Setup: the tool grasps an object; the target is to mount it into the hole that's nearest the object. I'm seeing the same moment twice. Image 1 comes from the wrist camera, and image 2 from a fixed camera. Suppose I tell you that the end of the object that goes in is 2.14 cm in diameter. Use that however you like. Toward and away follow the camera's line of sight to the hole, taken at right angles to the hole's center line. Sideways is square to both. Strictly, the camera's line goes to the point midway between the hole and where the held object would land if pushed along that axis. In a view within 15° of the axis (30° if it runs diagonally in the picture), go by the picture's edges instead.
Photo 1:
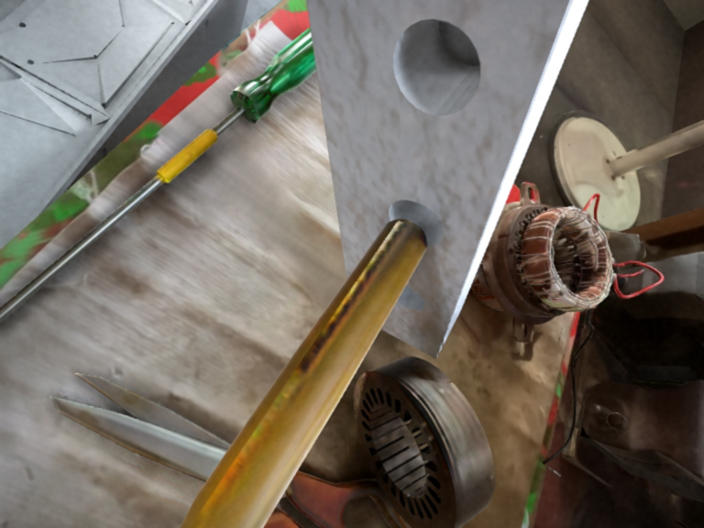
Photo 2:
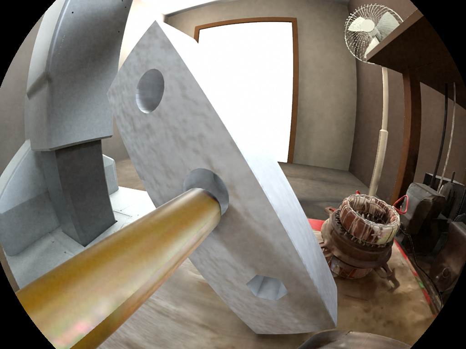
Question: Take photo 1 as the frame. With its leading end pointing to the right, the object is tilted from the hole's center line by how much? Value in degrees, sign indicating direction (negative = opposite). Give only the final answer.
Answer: 0
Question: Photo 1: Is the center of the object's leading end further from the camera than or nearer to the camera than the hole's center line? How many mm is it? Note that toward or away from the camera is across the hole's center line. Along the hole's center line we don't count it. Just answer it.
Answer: 5.2 mm further
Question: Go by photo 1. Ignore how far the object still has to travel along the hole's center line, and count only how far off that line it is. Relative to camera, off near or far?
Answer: Far
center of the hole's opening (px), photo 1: (415, 223)
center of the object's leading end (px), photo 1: (408, 233)
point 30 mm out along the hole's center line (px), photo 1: (380, 275)
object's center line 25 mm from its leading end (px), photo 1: (380, 275)
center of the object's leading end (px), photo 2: (204, 206)
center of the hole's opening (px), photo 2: (204, 194)
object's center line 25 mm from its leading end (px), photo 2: (169, 233)
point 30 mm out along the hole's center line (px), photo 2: (159, 223)
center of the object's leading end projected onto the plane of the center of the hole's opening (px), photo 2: (207, 204)
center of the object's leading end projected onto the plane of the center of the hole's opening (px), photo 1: (411, 229)
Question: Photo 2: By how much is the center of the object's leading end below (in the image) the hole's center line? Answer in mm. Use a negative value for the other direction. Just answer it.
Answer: 4.8
